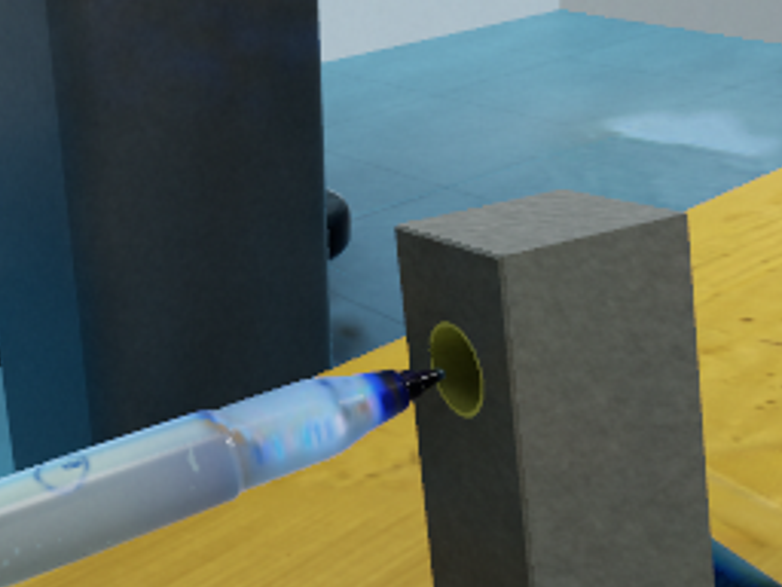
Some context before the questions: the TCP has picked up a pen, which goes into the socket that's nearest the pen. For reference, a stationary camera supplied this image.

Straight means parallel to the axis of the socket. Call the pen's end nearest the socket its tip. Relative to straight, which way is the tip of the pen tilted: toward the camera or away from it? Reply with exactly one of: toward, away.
toward
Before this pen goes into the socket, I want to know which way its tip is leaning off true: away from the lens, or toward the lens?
Toward the lens
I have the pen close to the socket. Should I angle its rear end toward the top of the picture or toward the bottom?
Top
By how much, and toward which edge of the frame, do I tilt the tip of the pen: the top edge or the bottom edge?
5° toward the bottom edge
